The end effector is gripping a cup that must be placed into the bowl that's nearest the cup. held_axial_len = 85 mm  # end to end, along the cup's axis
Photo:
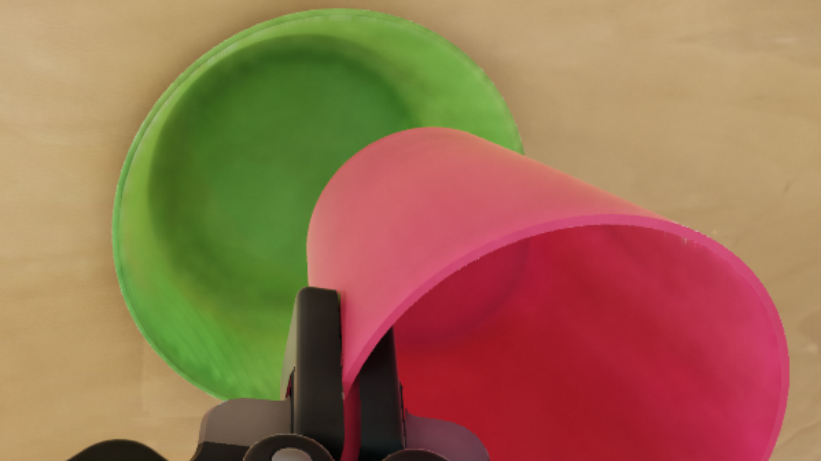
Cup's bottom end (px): (421, 240)
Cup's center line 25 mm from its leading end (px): (452, 283)
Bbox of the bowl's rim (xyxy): [119, 16, 524, 412]
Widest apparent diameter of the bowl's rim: 420 px
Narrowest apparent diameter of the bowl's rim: 378 px
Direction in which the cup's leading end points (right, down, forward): [-0.18, -0.43, 0.89]
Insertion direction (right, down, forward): [-0.26, -0.41, 0.88]
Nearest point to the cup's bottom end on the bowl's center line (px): (370, 284)
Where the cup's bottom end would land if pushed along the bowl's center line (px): (376, 194)
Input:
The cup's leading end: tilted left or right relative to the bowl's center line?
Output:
Right
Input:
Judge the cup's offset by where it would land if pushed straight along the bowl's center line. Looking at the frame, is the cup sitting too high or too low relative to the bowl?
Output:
Too high
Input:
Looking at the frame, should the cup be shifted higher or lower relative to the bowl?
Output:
Lower
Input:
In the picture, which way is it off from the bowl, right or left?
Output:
right
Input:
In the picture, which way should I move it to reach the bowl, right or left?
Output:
left
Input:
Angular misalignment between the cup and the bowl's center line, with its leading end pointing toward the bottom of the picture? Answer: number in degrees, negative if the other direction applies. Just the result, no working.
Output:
-1
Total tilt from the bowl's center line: 4°
